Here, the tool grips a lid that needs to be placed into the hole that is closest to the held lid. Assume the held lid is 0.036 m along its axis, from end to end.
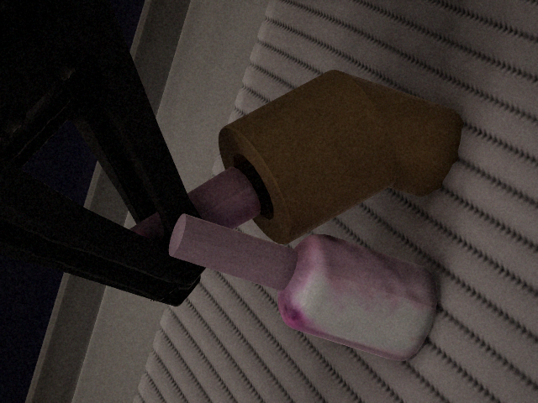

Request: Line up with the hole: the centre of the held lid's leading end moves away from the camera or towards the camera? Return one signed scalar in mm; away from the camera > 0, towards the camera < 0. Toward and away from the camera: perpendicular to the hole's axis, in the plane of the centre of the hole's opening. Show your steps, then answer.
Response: Leading end at (246, 190), hole at (253, 186)
Gap along the axis ≈ 1.0 mm
Pushed straight in, it lands at (249, 188)
Its miss has a component of 4.4 px away from the camera
Scale that way ≈ 1.06 px/mm
Offset = 4.4 / 1.06 = 4.2 mm
Answer: -4.2
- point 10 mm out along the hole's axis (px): (222, 203)
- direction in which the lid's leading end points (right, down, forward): [0.82, -0.48, 0.32]
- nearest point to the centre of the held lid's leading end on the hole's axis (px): (250, 188)
